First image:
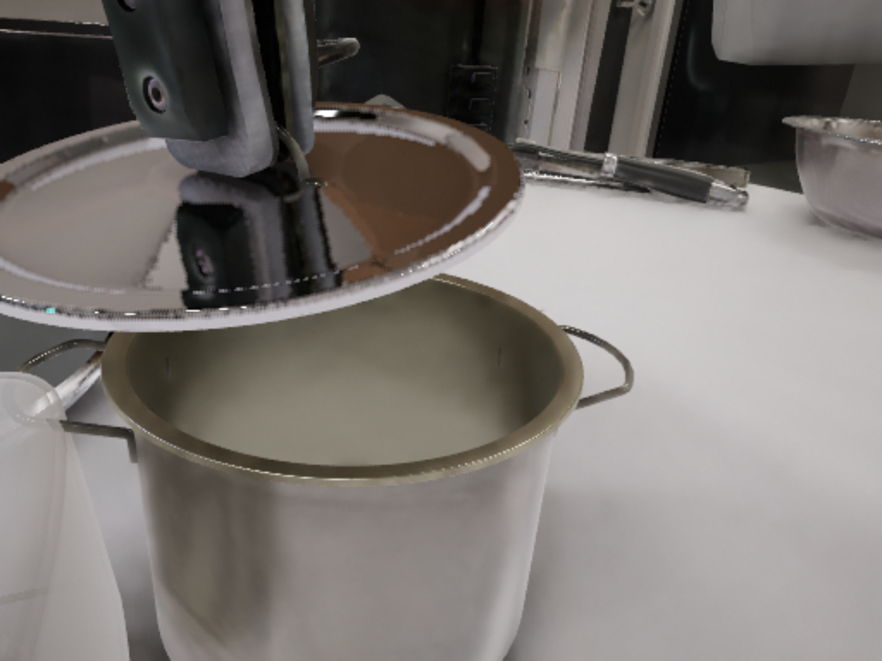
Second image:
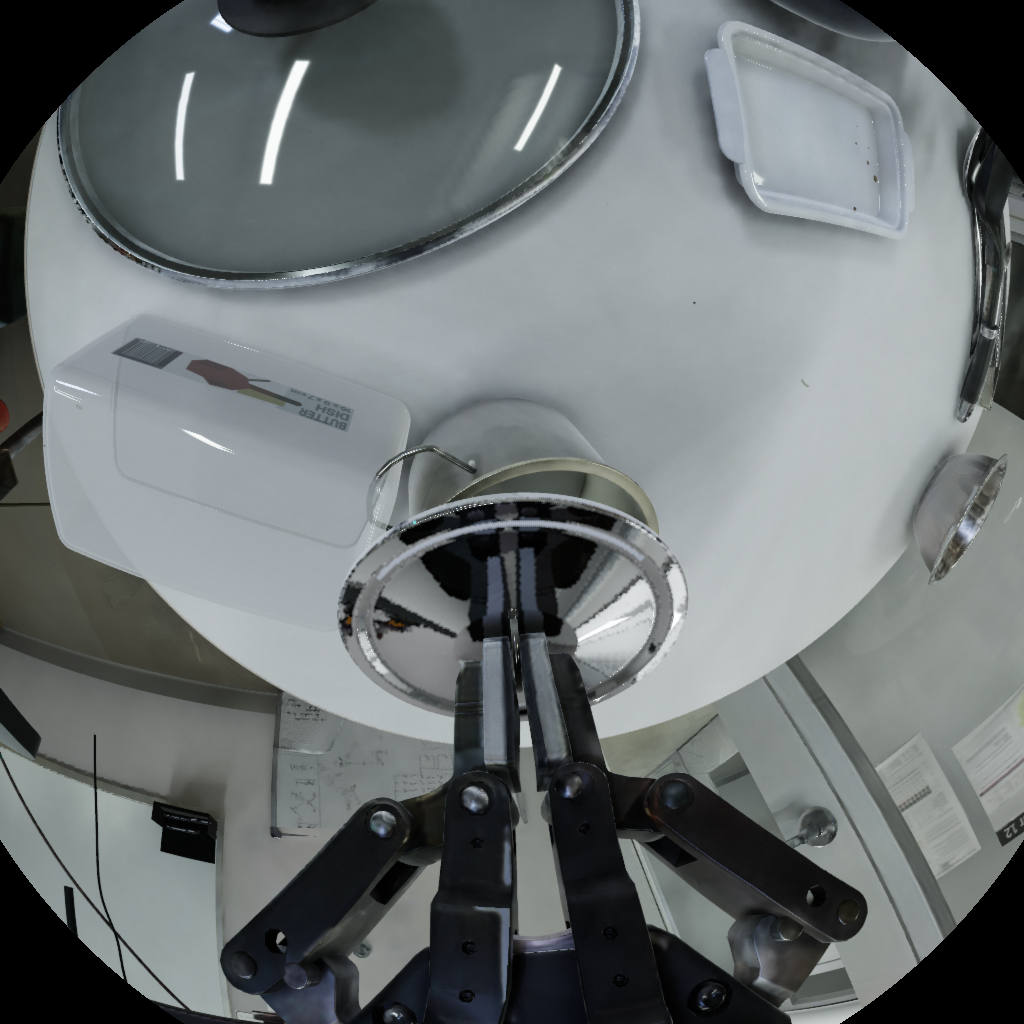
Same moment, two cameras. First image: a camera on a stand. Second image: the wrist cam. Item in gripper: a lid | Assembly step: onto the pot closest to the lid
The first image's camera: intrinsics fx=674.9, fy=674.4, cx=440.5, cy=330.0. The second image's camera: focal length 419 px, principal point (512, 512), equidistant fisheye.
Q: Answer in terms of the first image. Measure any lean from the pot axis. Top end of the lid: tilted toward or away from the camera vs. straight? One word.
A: toward

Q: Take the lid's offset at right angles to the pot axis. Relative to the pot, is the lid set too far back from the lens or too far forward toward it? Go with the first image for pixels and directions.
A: Too far forward toward the lens, 3.2 mm.

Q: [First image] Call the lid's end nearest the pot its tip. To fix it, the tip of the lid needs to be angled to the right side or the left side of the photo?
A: It needs to be angled to the left side.

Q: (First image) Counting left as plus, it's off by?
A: 19.7 mm

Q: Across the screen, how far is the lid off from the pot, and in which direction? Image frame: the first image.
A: 19.7 mm to the left

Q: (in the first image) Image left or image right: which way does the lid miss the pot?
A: Image left
